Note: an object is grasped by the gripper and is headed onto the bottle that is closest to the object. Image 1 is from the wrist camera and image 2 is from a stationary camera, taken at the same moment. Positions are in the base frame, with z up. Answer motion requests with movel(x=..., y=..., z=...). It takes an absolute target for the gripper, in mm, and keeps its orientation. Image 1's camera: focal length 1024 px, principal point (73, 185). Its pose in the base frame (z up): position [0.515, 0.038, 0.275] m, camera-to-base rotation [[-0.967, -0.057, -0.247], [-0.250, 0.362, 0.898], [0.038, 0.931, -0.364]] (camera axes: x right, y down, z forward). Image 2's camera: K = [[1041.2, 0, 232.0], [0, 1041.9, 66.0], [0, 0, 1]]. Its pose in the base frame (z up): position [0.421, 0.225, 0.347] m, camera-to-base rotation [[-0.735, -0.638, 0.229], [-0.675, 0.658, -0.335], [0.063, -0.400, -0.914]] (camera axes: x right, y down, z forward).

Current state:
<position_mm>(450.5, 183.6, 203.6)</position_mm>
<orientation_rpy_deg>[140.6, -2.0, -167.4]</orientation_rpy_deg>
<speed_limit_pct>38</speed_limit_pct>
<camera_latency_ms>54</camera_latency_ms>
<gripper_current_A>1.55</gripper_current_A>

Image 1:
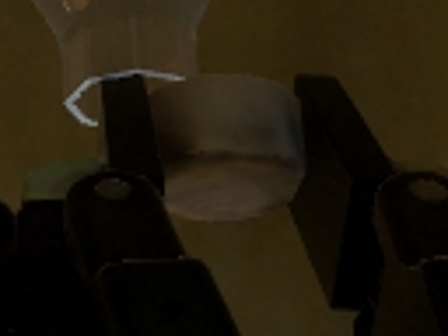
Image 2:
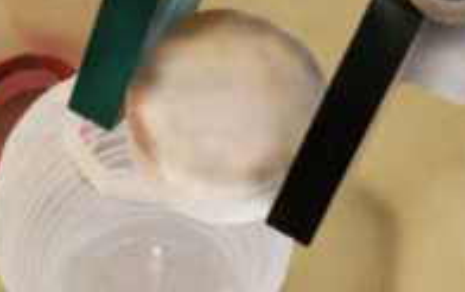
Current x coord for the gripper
450.5 mm

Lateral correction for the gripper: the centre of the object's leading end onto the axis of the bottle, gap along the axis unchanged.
movel(x=463.2, y=188.9, z=203.6)
